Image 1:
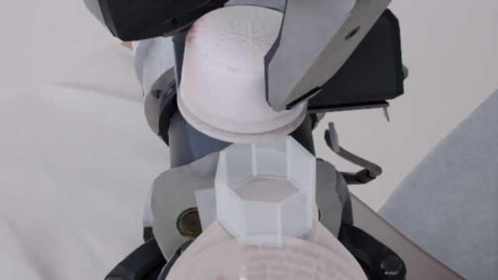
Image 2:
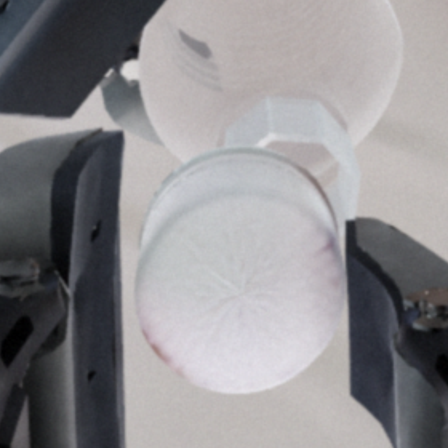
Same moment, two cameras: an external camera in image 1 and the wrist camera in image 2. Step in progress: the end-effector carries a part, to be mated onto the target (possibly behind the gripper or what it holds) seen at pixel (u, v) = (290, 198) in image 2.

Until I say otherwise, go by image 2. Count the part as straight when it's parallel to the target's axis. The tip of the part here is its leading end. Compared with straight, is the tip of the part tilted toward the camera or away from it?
The tip is tilted 8° away from the camera.

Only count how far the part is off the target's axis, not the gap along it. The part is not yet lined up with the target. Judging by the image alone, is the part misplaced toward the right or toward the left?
Toward the left

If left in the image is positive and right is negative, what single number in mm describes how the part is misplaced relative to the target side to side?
+9.7 mm

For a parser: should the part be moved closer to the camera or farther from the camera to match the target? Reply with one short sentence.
It should be moved farther from the camera.
